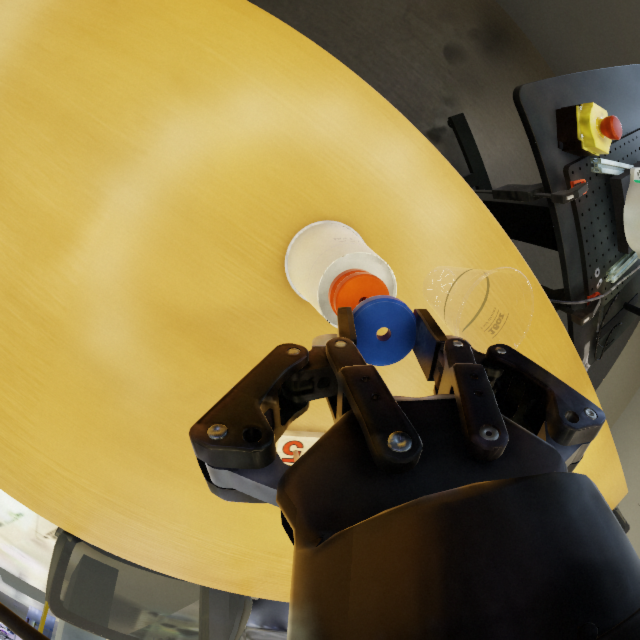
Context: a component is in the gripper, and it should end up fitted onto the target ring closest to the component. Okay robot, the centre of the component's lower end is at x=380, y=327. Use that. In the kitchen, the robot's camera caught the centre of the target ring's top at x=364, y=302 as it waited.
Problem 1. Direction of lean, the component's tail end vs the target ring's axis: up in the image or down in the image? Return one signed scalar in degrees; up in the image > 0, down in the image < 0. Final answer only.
+3

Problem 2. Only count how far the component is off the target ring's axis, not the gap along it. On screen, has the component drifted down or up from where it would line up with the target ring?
Down

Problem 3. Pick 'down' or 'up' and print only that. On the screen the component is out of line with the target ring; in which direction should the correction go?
up

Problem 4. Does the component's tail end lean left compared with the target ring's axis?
Yes

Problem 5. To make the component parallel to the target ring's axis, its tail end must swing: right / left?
Right

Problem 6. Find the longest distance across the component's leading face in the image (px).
69 px

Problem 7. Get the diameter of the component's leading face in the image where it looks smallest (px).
63 px

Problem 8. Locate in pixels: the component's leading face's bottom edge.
x=378, y=359

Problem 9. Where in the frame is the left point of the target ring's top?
x=336, y=304

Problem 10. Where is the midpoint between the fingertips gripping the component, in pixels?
x=380, y=323

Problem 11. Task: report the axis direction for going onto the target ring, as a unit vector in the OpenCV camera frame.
[-0.17, -0.35, 0.92]

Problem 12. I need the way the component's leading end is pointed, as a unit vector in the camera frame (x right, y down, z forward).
[0.01, -0.31, 0.95]

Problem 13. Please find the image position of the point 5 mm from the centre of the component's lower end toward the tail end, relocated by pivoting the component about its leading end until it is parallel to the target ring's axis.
x=383, y=331

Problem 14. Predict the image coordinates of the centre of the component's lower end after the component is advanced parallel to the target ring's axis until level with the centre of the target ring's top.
x=359, y=304

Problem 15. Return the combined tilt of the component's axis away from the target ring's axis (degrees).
11°
